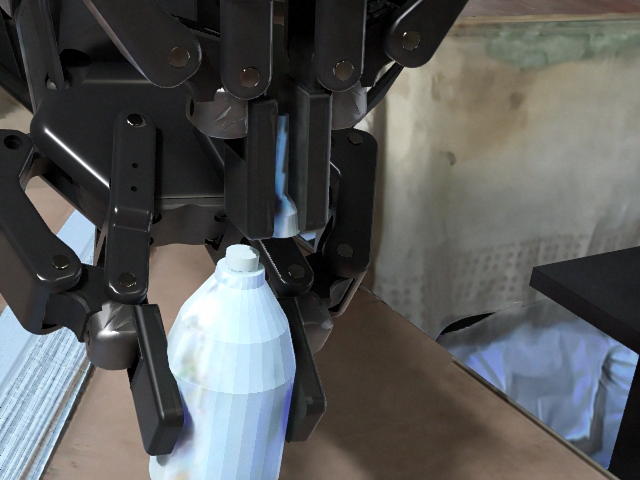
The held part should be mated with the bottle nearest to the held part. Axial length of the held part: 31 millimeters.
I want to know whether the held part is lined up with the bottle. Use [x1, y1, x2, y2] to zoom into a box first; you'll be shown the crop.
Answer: [110, 50, 380, 320]
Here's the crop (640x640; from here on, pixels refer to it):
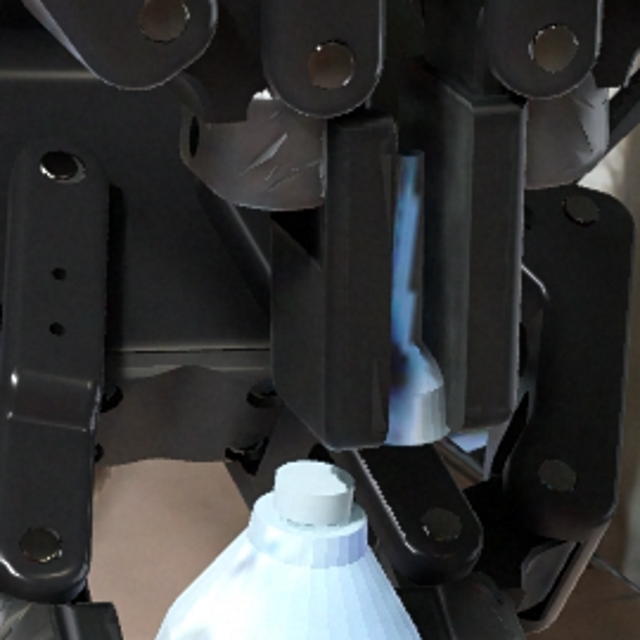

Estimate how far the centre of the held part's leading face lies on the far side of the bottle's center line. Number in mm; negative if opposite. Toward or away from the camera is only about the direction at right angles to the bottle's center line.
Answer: -3.2

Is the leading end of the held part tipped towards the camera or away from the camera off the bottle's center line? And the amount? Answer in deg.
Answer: towards, 2°

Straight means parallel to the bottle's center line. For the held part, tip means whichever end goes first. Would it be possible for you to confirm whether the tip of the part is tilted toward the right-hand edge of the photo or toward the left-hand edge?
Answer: It is tilted toward the right-hand edge.

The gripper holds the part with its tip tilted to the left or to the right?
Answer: The tip is tilted to the right.

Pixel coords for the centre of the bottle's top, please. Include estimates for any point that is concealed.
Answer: (315, 478)

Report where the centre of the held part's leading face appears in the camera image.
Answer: (394, 422)

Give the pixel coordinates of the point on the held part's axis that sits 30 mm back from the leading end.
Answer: (413, 166)

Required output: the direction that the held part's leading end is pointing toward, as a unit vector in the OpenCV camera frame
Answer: [-0.08, 0.92, 0.38]

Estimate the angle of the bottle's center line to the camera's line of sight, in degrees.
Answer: 65°

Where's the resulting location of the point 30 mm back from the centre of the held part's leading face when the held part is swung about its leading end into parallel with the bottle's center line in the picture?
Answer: (430, 170)

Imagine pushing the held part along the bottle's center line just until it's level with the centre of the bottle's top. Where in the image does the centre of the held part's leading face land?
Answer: (384, 499)
